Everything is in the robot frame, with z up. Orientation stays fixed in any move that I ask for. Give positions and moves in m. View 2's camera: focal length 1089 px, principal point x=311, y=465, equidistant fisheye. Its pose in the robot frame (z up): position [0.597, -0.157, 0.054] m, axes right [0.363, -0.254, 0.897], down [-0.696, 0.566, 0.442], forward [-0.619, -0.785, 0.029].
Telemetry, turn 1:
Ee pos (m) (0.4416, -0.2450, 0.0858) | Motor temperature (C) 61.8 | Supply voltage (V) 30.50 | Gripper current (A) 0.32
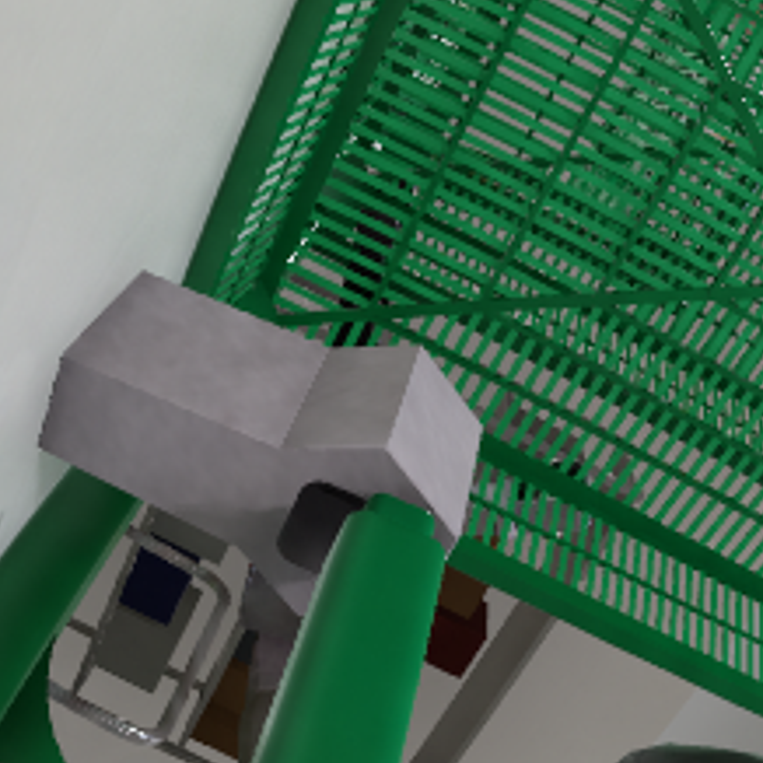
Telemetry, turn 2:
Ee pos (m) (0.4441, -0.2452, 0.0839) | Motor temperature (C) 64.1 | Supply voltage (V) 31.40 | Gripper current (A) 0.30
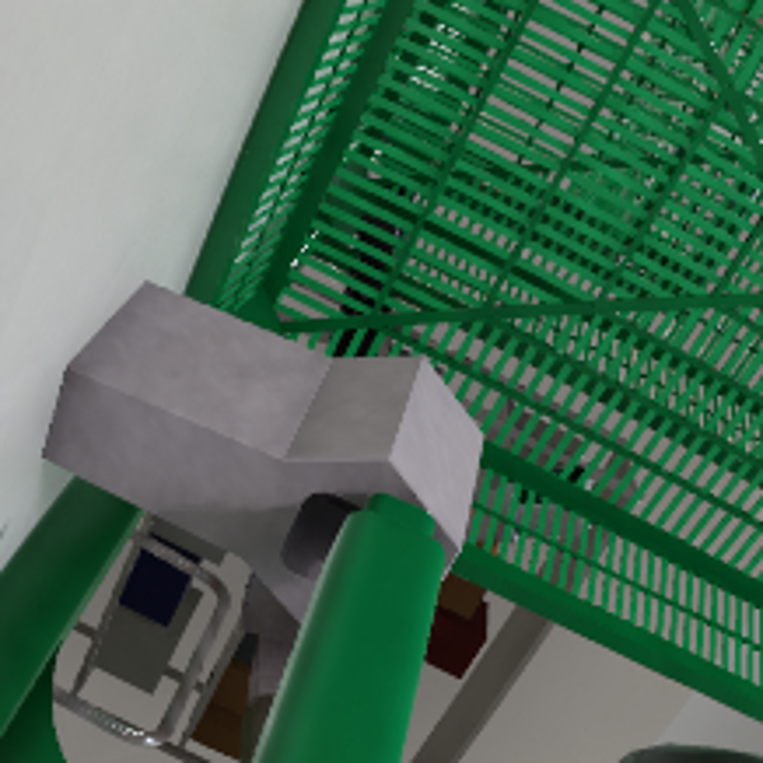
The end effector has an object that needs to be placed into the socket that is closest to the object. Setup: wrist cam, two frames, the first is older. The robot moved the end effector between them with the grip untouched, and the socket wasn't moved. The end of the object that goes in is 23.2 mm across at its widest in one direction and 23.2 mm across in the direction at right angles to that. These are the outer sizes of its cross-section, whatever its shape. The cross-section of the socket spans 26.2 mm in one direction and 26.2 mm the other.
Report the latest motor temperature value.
64.1 C
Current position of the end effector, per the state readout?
(0.4441, -0.2452, 0.0839)
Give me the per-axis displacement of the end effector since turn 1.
(0.0025, -0.0002, -0.0019)
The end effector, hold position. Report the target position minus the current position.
(0.0000, 0.0000, 0.0000)
